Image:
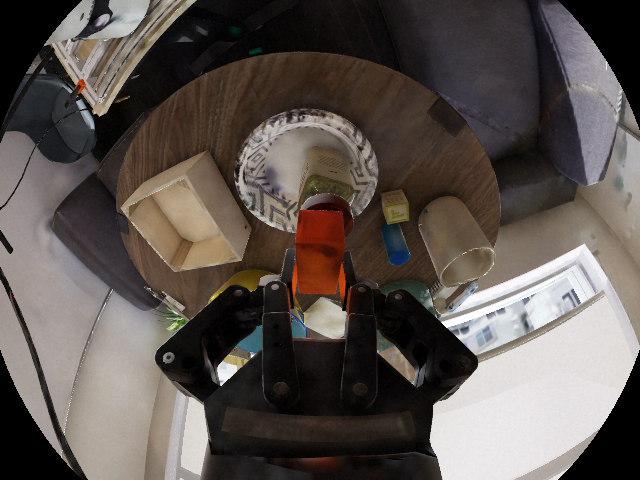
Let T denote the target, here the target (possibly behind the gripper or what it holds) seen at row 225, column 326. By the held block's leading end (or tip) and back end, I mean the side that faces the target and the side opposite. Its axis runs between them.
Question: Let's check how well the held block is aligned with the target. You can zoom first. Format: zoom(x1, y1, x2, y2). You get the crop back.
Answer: zoom(250, 160, 380, 290)
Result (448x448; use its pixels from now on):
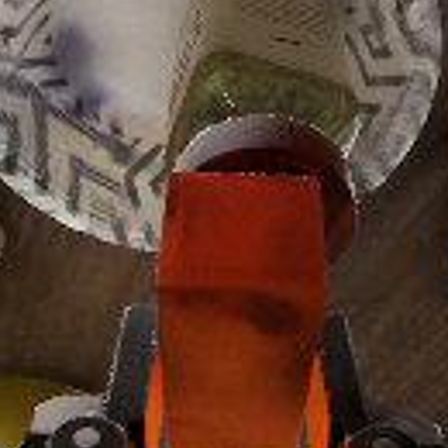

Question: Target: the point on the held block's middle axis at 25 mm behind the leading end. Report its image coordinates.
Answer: [236, 372]

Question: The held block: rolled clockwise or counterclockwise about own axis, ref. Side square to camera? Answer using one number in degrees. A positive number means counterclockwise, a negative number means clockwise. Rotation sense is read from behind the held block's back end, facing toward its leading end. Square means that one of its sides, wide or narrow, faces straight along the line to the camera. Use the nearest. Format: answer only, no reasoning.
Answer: -1

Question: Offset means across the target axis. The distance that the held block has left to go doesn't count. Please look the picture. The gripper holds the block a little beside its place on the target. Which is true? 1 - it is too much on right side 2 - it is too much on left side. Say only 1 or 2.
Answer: 2

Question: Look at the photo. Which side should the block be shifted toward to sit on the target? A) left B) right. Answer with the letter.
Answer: B

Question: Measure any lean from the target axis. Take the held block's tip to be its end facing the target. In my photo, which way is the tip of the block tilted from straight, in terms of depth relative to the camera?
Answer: Toward the camera

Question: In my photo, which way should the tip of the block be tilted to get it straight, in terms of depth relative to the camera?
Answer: Away from the camera

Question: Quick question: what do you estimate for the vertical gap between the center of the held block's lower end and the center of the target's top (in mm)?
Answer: 17 mm

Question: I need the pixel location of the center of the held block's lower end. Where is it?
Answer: [238, 275]

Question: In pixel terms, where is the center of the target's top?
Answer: [262, 224]

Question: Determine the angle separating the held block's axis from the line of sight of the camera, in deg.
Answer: 49 degrees

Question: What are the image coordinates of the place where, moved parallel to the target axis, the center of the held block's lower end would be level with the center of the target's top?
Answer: [238, 224]
